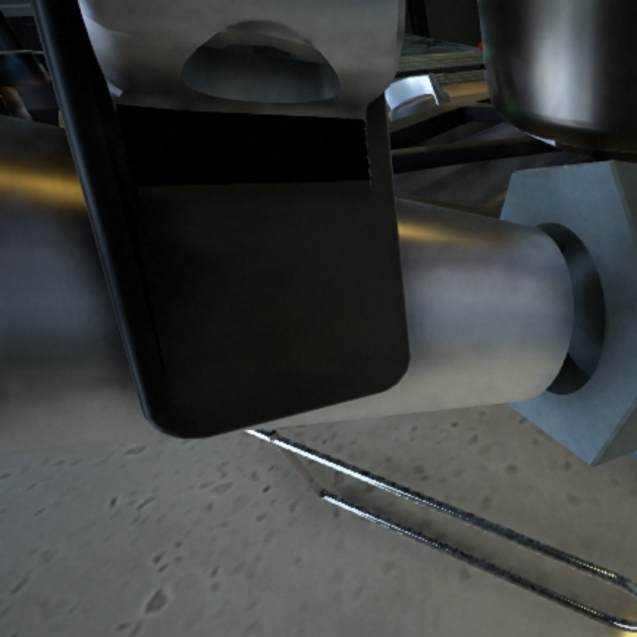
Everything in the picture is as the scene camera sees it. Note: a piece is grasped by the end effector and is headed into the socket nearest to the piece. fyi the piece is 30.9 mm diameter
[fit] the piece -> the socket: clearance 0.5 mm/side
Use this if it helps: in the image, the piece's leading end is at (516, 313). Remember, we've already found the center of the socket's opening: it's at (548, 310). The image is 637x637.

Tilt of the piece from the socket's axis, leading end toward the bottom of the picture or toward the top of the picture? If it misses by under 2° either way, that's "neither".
Down
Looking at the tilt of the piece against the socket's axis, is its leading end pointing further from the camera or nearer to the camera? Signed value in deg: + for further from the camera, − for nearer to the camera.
5.3
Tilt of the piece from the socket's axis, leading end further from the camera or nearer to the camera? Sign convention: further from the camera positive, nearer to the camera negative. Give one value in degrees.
5.3
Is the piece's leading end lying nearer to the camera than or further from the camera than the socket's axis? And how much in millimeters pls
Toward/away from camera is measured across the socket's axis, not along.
Further, 0.4 mm
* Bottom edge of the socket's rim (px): (558, 394)
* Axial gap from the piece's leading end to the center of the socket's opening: 6.7 mm
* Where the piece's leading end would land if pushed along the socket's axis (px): (547, 310)
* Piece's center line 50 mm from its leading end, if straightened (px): (132, 354)
